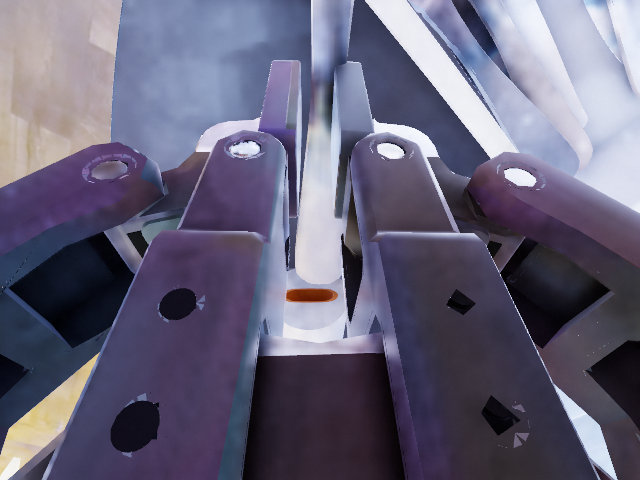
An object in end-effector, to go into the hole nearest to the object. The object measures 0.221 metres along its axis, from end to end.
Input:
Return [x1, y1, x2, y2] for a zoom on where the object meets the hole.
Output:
[240, 120, 450, 330]
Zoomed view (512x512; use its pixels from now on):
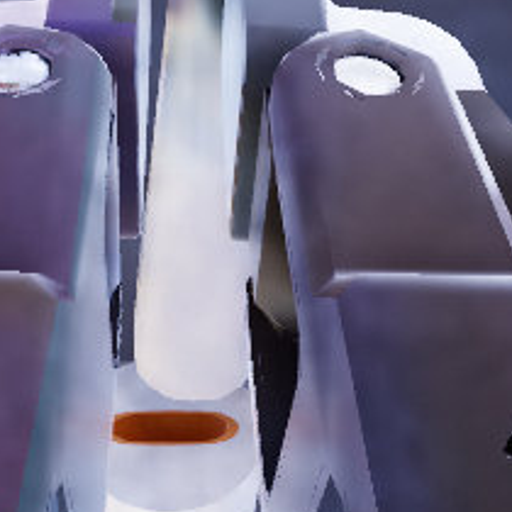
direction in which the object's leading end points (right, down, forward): [-0.03, 0.70, 0.71]
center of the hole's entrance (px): (169, 427)

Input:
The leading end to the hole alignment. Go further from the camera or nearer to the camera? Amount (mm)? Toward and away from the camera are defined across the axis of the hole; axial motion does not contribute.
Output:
1.3 mm further

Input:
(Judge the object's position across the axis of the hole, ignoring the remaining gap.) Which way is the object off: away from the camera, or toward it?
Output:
toward
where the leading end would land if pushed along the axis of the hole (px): (192, 433)
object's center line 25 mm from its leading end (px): (198, 300)
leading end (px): (194, 396)
